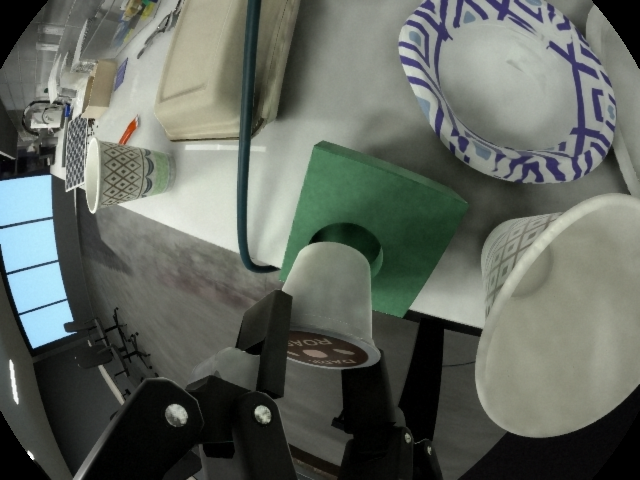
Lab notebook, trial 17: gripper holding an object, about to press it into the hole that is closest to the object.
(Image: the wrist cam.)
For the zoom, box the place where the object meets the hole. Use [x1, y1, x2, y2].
[240, 140, 480, 380]
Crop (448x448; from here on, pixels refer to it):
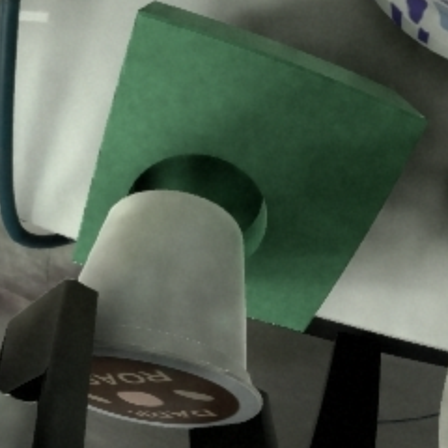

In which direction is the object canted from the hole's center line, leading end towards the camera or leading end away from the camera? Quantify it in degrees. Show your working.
Leading end at [173, 237]
30 mm back along its center line: [153, 338]
If it were straight, that would be at [158, 314]
The difference has a component of 30.2 px away from the camera
At about 3.13 px/mm, that's 30.2 / 3.13 = 9.6 mm
Its back end leans asin(9.6 / 30) = 19° that way, so its leading end points towards the camera
Answer: 19° towards

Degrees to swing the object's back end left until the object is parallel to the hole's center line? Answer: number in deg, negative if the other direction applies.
-1

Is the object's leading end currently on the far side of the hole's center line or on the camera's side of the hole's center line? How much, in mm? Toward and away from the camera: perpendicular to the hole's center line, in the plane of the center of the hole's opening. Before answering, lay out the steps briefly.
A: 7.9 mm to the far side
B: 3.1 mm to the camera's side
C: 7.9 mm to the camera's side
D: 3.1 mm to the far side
Leading end at [173, 237], hole at [195, 219]
Gap along the axis ≈ 15.5 mm
Pushed straight in, it lands at [179, 208]
Its miss has a component of 9.1 px towards the camera
Scale that way ≈ 2.9 px/mm
Offset = 9.1 / 2.9 = 3.1 mm
Answer: B
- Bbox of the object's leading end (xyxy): [105, 188, 243, 275]
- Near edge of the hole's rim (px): [206, 154]
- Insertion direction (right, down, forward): [0.15, -0.46, 0.88]
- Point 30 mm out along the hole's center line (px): [186, 283]
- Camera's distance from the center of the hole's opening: 13.9 cm
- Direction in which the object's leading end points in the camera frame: [0.18, -0.71, 0.68]
